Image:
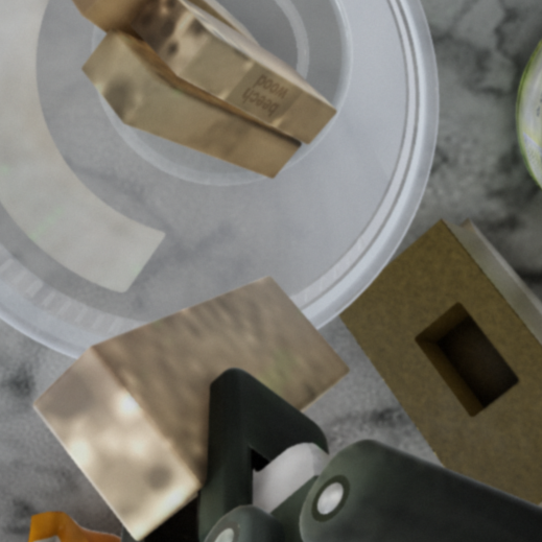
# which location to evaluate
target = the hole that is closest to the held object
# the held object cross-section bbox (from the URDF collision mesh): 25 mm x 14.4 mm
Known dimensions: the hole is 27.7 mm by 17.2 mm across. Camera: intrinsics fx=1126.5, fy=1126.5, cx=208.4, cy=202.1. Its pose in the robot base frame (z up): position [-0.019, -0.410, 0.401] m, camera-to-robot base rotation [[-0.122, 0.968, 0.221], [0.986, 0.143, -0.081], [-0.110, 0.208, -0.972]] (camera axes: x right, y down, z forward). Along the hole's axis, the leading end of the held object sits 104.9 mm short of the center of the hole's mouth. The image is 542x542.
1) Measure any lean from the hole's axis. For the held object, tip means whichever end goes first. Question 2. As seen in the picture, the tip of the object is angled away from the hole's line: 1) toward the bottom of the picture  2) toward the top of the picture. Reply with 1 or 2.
2
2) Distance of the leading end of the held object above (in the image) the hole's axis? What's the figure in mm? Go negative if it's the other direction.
-2.5
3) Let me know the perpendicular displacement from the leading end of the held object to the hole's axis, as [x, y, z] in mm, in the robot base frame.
[-2.3, -0.2, -0.9]
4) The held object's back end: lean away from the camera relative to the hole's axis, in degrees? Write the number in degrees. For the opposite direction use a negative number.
-11
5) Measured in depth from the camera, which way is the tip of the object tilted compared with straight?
Away from the camera
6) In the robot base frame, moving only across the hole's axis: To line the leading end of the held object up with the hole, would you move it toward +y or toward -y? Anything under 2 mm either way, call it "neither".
neither
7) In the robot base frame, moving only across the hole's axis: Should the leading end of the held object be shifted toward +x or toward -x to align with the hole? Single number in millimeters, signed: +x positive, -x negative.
-2.3
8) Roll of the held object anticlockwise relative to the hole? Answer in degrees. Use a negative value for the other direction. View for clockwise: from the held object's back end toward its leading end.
1
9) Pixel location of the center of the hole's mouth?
(465, 358)
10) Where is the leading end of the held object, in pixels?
(286, 343)
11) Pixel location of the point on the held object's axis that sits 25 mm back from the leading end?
(240, 370)
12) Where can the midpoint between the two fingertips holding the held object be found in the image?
(231, 442)
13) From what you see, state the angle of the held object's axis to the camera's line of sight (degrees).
22
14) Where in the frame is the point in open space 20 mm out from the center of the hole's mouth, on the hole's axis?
(439, 354)
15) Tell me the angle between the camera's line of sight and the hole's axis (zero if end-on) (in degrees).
20
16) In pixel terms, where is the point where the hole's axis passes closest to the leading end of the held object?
(287, 331)
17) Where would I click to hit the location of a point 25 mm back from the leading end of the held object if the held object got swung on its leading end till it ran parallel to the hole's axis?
(221, 334)
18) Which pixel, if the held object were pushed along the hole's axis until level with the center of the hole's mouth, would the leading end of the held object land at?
(465, 368)
